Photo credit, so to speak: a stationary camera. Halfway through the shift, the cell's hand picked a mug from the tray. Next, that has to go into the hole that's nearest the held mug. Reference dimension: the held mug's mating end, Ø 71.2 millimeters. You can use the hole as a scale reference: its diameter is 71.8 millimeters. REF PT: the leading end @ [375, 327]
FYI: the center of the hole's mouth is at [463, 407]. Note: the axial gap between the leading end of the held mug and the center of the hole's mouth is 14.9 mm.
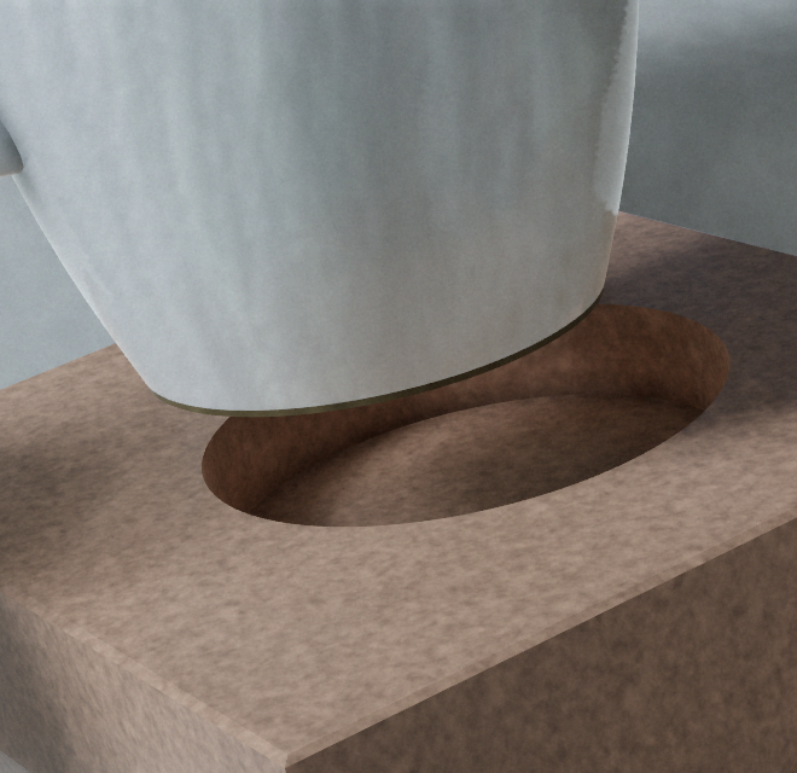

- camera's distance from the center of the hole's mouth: 39.6 cm
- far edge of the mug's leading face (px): [362, 261]
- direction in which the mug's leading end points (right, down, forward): [0.21, 0.92, 0.33]
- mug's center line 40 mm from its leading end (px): [307, 33]
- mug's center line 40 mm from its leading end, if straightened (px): [306, 35]
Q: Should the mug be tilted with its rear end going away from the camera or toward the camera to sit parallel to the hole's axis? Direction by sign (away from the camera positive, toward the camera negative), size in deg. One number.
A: -1
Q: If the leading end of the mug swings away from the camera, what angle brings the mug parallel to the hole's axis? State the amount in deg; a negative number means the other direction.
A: +1
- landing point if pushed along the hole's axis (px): [399, 431]
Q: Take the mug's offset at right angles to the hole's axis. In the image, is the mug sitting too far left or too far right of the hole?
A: Left
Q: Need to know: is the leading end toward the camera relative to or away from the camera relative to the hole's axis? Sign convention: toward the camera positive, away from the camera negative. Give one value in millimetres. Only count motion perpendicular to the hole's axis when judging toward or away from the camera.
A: +3
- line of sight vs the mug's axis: 72°
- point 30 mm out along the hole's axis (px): [416, 197]
